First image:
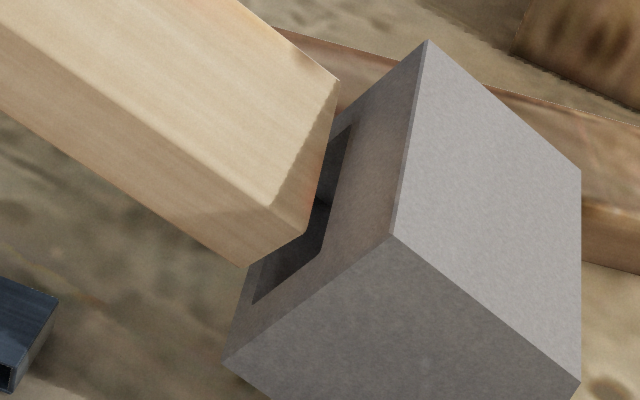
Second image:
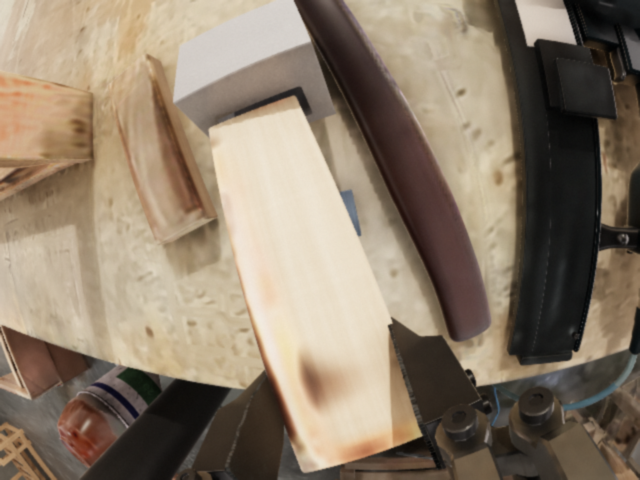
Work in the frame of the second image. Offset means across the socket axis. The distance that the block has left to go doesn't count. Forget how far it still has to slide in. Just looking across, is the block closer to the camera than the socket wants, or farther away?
closer
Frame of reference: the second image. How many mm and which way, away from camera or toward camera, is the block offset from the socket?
2 mm toward the camera.
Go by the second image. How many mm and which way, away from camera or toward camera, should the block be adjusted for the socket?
2 mm away from the camera.
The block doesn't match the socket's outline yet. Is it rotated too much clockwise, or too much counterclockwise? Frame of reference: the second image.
It's rotated too much clockwise.
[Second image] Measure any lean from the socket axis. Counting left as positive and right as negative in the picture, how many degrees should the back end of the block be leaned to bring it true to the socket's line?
5°
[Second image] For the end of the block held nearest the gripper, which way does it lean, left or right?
right
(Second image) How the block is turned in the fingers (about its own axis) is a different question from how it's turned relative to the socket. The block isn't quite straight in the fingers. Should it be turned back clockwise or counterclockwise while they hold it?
It should be turned back counterclockwise, 9 degrees.
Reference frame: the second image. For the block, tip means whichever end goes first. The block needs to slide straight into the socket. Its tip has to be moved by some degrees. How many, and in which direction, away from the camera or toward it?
4 degrees, toward the camera.
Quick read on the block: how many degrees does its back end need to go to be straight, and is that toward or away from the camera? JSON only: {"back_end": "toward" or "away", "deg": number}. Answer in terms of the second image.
{"back_end": "away", "deg": 4}
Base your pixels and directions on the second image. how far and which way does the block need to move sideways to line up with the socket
6 mm right
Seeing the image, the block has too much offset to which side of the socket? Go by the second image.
The left
